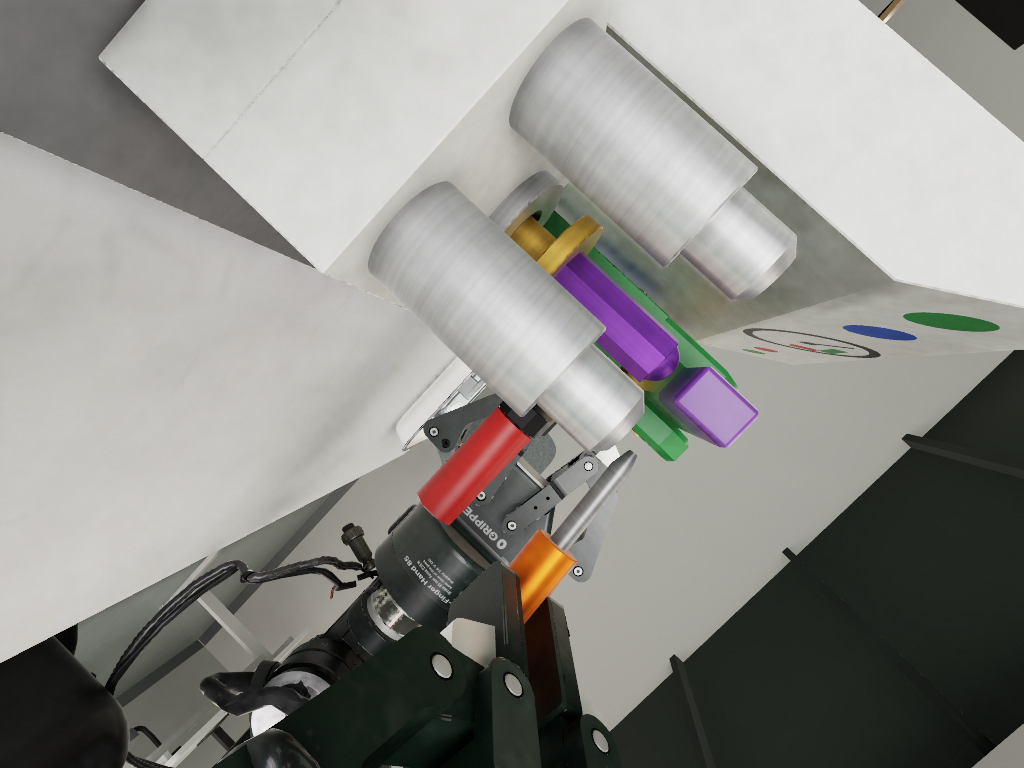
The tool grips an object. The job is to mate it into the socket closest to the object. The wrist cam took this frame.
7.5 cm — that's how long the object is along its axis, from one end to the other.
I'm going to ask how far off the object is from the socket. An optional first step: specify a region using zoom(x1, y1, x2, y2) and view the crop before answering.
zoom(540, 410, 700, 570)
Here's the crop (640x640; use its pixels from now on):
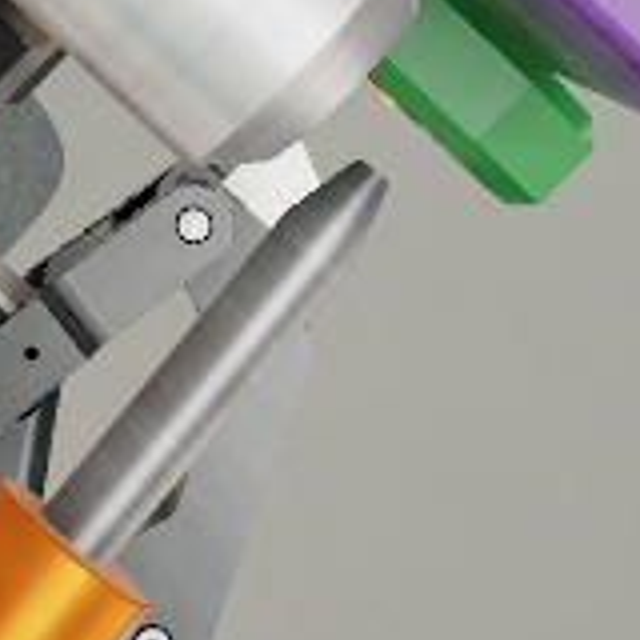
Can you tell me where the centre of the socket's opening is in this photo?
(379, 86)
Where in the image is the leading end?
(374, 170)
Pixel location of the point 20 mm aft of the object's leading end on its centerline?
(192, 393)
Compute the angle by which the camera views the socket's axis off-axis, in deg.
89
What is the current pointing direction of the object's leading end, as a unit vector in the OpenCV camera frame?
[0.64, -0.77, 0.03]
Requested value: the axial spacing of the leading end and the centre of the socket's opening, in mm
4
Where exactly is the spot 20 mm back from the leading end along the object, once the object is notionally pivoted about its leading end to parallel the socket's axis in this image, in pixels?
(175, 375)
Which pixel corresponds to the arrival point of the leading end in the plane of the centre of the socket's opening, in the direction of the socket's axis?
(418, 125)
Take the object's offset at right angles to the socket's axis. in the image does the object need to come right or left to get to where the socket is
left
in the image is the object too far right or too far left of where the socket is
too far right
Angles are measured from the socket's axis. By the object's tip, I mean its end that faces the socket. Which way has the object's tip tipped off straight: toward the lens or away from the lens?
Away from the lens, by 4°.
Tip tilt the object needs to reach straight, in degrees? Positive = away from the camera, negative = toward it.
-4°
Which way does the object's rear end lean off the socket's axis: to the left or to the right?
Right
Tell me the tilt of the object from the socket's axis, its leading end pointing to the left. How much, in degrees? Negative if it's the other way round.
5
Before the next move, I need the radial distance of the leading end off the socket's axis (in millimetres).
8
